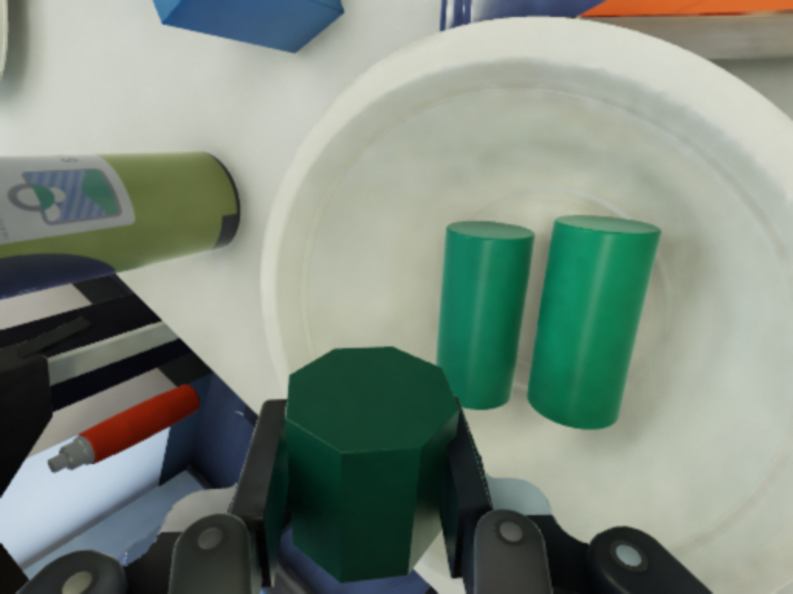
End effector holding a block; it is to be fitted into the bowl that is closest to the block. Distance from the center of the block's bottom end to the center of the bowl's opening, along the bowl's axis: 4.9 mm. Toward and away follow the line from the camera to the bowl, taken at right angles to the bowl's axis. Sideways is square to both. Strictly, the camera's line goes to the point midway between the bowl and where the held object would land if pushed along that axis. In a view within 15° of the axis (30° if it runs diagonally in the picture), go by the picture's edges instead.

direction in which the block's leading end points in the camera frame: [0.59, -0.32, 0.74]
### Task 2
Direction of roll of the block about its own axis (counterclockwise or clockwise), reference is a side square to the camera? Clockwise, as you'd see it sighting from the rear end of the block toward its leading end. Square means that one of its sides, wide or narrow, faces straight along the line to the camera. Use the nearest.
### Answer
counterclockwise
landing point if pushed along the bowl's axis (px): (420, 408)
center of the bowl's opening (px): (476, 362)
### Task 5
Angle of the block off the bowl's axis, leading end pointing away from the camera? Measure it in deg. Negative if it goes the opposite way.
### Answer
-6
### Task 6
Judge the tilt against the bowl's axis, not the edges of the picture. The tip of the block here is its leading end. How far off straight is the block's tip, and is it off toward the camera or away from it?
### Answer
6°, toward the camera
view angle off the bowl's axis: 33°
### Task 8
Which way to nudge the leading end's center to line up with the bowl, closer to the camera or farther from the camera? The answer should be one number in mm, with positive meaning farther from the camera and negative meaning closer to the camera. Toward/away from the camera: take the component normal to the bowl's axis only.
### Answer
-24.6
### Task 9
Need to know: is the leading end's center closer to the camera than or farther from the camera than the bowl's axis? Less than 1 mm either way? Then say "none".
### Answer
farther
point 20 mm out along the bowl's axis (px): (441, 396)
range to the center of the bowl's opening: 12.4 cm
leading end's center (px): (411, 416)
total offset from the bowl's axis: 24.6 mm
